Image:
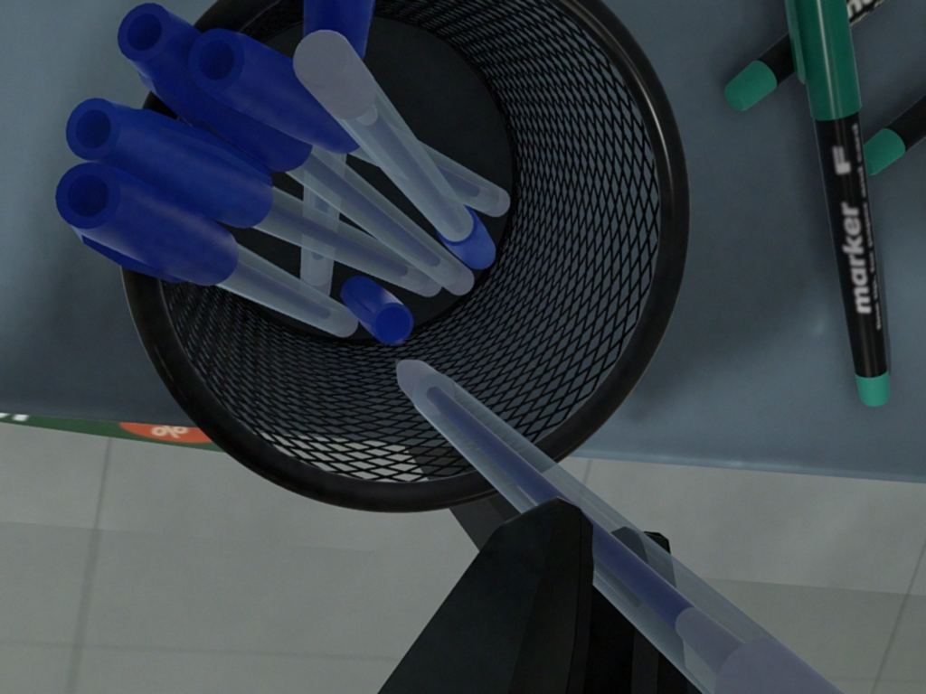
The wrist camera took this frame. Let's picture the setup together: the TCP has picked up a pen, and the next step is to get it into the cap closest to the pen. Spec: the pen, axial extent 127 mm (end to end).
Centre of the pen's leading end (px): (396, 361)
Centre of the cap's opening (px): (392, 323)
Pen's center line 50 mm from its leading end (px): (485, 440)
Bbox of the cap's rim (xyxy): [375, 306, 409, 340]
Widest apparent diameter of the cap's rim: 35 px
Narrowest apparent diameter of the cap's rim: 33 px
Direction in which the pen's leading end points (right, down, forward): [-0.31, -0.21, 0.93]
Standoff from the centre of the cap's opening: 26.3 mm
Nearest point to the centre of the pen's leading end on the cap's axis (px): (423, 353)
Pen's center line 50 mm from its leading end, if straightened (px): (477, 448)
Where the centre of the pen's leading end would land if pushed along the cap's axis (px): (368, 330)
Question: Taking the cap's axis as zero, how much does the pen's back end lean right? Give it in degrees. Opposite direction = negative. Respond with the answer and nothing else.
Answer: 1.4
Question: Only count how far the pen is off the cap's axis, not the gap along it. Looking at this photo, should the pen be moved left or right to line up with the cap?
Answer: It should be moved right.
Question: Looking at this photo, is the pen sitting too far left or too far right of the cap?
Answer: It's sitting too far left.
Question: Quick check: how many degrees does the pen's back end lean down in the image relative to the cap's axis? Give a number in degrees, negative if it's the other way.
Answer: -1.3
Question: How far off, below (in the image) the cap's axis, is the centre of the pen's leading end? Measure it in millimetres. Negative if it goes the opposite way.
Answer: 1.1
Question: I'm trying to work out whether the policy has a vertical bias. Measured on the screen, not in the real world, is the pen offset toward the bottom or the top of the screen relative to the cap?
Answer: Bottom
